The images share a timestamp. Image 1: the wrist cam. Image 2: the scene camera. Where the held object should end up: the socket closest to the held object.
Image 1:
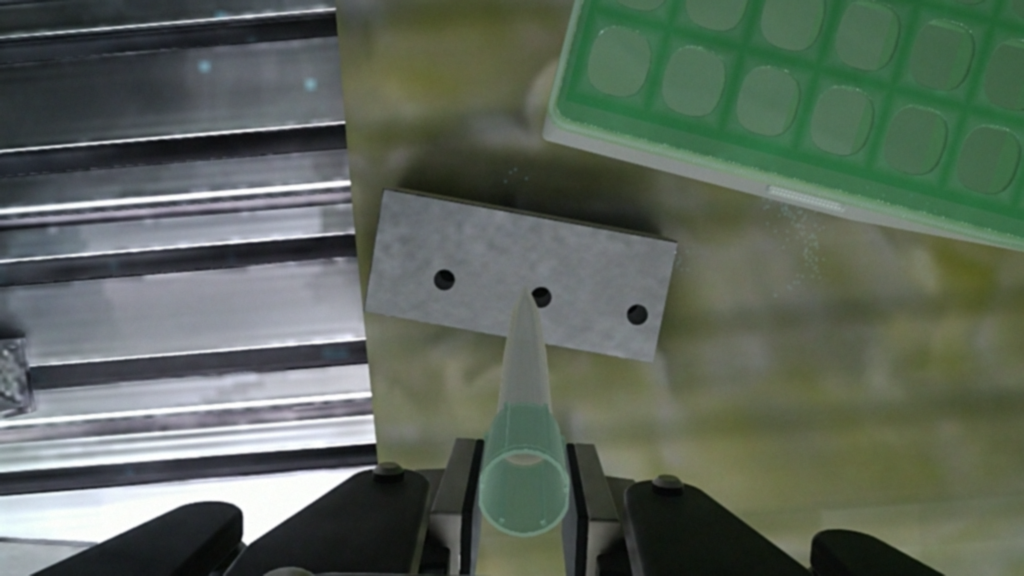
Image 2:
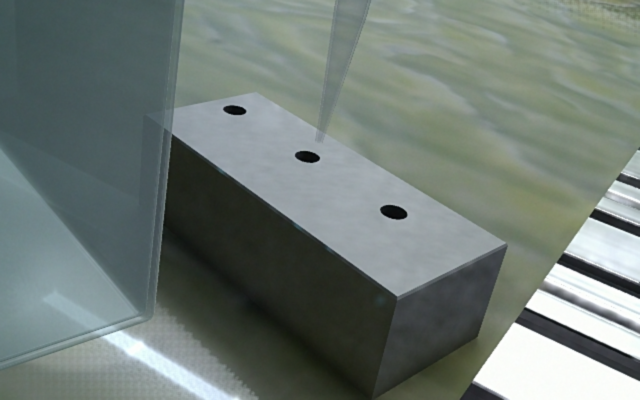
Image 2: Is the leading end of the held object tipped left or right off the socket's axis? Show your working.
Leading end at (318, 142)
30 mm back along its center line: (345, 34)
If it were straight, that would be at (337, 35)
The difference has a component of 7.3 px right
At about 4.0 px/mm, that's 7.3 / 4.0 = 1.8 mm
Its tail end leans asin(1.8 / 30) = 3° that way, so its leading end points left
So: Left
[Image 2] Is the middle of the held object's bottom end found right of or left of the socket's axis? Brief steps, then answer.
Leading end at (318, 142), socket at (307, 156)
Gap along the axis ≈ 7.9 mm
Pushed straight in, it lands at (314, 168)
Its miss has a component of 8.5 px right
Scale that way ≈ 3.62 px/mm
Offset = 8.5 / 3.62 = 2.3 mm
So: Right
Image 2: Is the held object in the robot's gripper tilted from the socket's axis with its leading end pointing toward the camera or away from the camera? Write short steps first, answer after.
Leading end at (318, 142)
30 mm back along its center line: (345, 34)
If it were straight, that would be at (337, 35)
The difference has a component of 2.5 px away from the camera
At about 1.25 px/mm, that's 2.5 / 1.25 = 2.0 mm
Its tail end leans asin(2.0 / 30) = 4° that way, so its leading end points toward the camera
So: Toward
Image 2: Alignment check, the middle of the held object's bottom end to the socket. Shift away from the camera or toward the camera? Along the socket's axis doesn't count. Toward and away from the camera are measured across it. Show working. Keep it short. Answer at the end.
Leading end at (318, 142), socket at (307, 156)
Gap along the axis ≈ 7.9 mm
Pushed straight in, it lands at (314, 168)
Its miss has a component of 10.2 px toward the camera
Scale that way ≈ 1.65 px/mm
Offset = 10.2 / 1.65 = 6.2 mm
So: Away
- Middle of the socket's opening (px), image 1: (541, 297)
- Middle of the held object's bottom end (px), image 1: (525, 288)
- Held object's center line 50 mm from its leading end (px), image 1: (525, 328)
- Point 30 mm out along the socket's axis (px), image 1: (544, 310)
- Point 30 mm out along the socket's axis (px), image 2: (324, 55)
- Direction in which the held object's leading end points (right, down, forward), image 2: [-0.22, 0.87, 0.43]
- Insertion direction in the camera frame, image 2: [-0.16, 0.85, 0.49]
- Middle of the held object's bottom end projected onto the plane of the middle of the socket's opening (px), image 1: (525, 285)
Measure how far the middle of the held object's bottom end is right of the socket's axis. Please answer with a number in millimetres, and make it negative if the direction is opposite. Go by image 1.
-5.3
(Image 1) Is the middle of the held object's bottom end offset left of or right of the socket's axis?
Left
